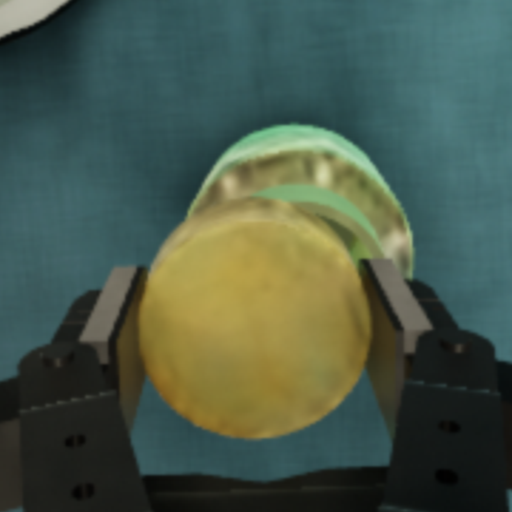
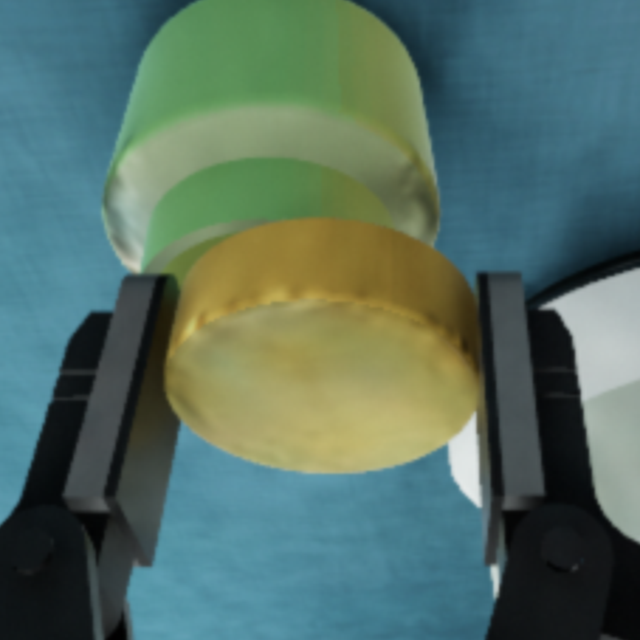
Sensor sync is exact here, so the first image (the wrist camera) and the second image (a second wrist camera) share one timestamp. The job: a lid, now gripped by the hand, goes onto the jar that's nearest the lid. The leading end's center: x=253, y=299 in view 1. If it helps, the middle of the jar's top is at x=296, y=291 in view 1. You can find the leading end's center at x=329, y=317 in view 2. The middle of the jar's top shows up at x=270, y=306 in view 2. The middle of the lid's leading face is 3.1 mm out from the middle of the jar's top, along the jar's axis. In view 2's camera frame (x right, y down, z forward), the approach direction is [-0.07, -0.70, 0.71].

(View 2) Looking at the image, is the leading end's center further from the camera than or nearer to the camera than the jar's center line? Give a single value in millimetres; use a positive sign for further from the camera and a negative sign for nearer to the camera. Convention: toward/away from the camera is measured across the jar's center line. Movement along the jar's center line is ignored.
-1
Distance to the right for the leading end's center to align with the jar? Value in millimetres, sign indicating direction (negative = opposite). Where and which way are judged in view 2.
-9
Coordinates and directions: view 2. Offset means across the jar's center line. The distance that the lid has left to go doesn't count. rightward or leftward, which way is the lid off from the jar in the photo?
rightward
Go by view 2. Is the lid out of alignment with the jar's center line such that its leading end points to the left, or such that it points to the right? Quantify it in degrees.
4 degrees right
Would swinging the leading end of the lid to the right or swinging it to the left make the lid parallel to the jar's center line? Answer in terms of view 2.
Left
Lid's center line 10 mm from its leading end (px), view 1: x=254, y=321
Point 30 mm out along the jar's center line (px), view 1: x=299, y=363
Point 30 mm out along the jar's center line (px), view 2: x=261, y=479
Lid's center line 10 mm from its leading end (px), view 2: x=325, y=370
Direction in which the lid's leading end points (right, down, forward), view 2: [0.00, -0.70, 0.71]
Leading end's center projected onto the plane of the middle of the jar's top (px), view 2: x=329, y=301
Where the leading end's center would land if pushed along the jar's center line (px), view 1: x=254, y=293
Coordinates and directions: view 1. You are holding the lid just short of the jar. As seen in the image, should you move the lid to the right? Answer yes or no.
Yes
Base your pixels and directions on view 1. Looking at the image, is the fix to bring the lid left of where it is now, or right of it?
The fix is to bring it right.
